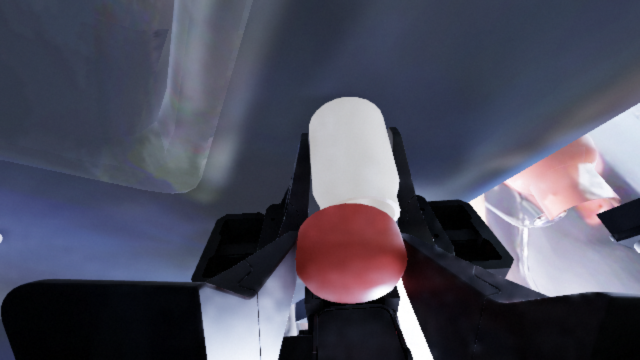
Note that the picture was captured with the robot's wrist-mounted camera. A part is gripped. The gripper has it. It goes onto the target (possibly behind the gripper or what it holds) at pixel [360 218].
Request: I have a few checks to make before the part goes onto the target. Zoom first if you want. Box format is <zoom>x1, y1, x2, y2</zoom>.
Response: <zoom>240, 150, 450, 360</zoom>
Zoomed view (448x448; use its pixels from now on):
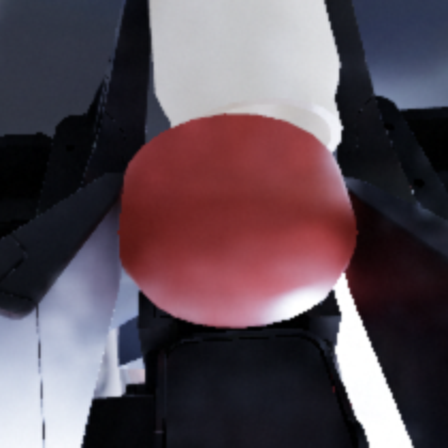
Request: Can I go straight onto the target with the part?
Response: No. Tilt the part's tail end 16 degrees away from the camera, pivoting on its leading end. Shift the part 0.6 cm right. Then guide it straight on.
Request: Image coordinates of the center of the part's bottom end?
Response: [230, 195]
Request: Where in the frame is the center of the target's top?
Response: [256, 145]
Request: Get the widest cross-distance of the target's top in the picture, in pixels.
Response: 171 px
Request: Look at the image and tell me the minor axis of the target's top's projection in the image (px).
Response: 81 px
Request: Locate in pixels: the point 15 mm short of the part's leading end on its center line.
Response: [237, 264]
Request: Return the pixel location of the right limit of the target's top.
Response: [342, 135]
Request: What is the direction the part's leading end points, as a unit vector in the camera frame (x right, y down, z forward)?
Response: [0.01, -0.59, 0.80]
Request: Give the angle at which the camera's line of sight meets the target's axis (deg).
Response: 62 degrees
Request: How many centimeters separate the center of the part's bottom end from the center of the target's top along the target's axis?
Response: 1.0 cm
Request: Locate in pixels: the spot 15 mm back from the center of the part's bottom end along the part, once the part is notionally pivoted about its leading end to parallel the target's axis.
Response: [239, 274]
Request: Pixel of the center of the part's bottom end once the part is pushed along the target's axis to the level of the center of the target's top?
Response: [225, 150]
